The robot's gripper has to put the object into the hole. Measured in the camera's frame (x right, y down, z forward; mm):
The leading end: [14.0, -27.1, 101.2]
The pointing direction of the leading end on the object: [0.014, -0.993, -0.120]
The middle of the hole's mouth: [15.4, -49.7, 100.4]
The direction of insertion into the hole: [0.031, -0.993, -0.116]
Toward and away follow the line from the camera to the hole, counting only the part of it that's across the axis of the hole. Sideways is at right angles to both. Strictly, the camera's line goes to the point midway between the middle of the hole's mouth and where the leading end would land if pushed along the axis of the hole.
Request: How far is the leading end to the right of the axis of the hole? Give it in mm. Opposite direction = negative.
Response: -0.5
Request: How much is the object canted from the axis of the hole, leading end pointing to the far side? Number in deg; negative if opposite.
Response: 0
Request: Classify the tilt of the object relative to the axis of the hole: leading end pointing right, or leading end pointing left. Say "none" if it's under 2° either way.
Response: none
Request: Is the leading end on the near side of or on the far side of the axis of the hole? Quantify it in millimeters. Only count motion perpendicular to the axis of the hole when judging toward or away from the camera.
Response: Near side, 2.0 mm
